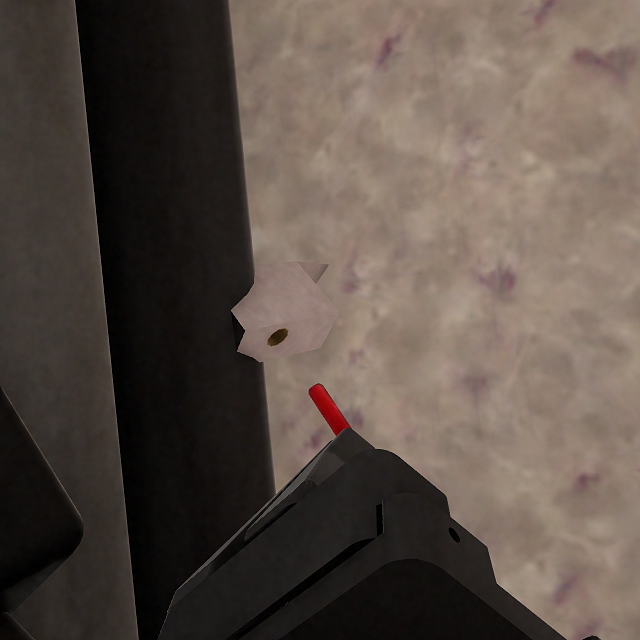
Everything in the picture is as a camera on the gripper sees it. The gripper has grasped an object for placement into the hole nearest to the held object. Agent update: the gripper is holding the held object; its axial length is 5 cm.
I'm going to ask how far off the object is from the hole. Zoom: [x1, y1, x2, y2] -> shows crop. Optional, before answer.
[250, 300, 400, 450]
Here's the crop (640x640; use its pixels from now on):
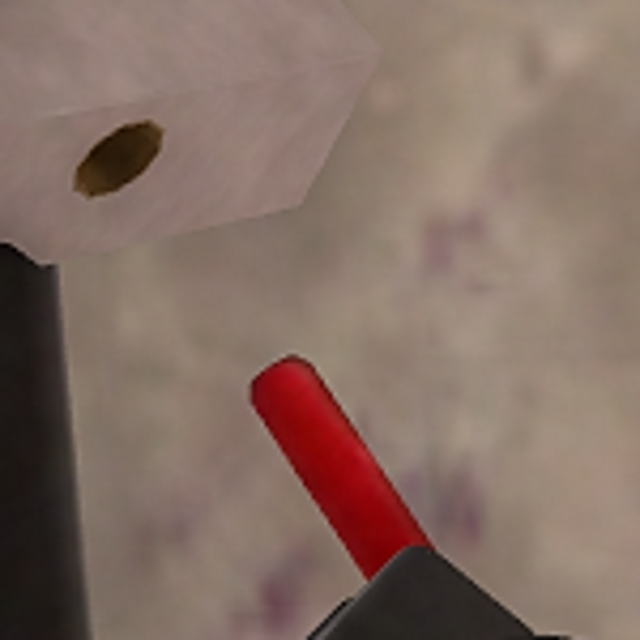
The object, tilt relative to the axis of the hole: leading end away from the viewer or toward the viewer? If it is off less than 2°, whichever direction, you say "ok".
Toward
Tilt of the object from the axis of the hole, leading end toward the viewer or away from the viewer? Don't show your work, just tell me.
Toward
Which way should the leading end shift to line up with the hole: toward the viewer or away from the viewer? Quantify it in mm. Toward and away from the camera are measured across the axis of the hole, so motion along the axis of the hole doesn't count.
Toward, 3.0 mm
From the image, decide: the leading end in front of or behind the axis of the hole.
Behind
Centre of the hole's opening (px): [118, 159]
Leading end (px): [269, 365]
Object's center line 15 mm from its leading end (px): [366, 512]
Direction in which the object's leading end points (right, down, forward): [-0.55, -0.79, 0.29]
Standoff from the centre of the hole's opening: 23.7 mm
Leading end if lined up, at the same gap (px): [263, 352]
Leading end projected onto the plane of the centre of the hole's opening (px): [126, 174]
